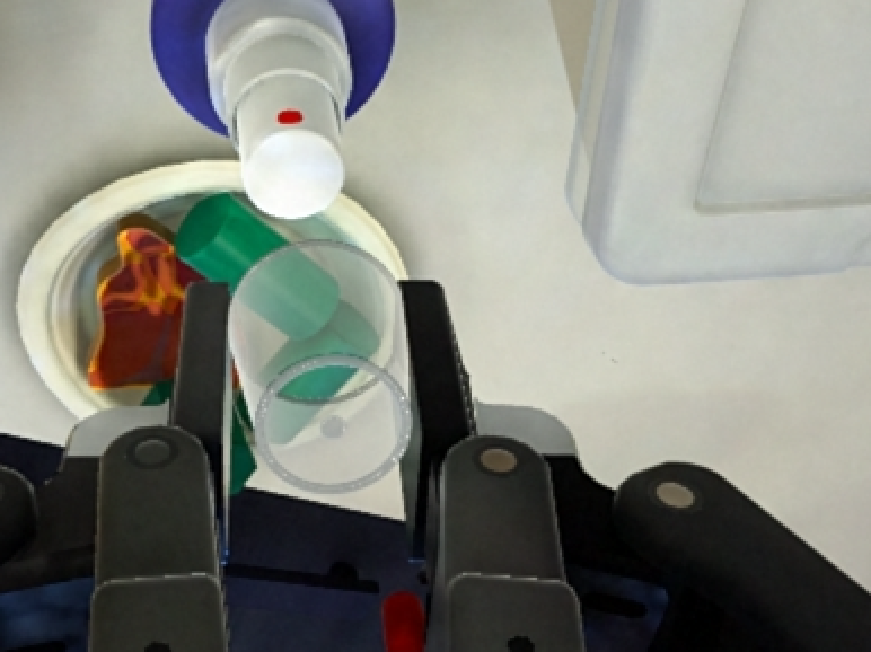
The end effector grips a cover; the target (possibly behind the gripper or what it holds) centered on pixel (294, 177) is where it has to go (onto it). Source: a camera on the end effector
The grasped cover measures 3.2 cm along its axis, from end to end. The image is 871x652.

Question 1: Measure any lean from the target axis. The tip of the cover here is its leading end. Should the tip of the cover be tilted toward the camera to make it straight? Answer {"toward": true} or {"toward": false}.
{"toward": true}

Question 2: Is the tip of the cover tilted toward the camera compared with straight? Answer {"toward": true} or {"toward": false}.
{"toward": false}

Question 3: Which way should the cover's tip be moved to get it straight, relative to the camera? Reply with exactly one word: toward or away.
toward
